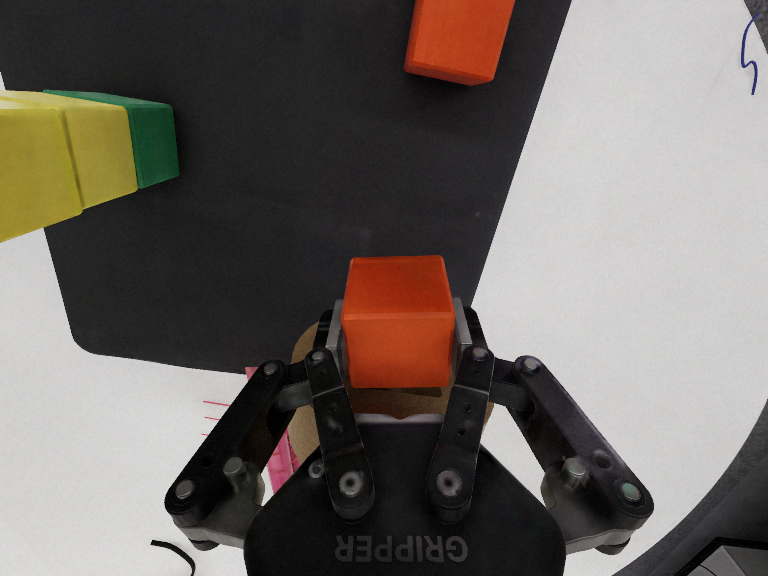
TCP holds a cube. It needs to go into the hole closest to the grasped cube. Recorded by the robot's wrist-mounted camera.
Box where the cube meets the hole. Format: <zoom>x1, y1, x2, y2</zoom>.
<zoom>260, 180, 530, 450</zoom>
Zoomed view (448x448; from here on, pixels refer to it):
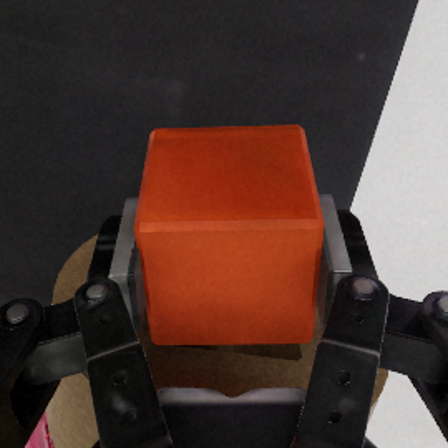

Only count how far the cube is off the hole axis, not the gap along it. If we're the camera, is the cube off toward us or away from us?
toward us

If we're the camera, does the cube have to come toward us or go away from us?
away from us

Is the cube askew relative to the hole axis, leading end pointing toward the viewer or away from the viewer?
away

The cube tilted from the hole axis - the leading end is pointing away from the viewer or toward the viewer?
away

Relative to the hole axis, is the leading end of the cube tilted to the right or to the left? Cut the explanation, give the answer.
right

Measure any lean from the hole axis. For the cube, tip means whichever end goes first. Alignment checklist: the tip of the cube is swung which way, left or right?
right

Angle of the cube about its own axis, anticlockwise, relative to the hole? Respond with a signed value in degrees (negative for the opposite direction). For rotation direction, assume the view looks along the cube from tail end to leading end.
-1.1

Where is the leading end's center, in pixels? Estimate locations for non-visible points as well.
(230,287)

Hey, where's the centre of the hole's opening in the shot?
(224,301)

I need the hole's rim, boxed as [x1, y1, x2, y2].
[149, 251, 303, 361]

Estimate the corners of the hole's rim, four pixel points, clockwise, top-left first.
(159,251), (283,269), (303,361), (149,342)

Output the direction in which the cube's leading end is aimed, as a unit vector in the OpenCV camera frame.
[0.04, 0.80, 0.60]

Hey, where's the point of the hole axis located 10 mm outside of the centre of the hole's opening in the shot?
(229,279)

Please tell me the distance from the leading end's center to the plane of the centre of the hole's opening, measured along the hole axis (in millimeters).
12.2 mm

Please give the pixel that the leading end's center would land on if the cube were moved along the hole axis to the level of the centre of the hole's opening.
(223,315)

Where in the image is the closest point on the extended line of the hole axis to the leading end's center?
(230,274)
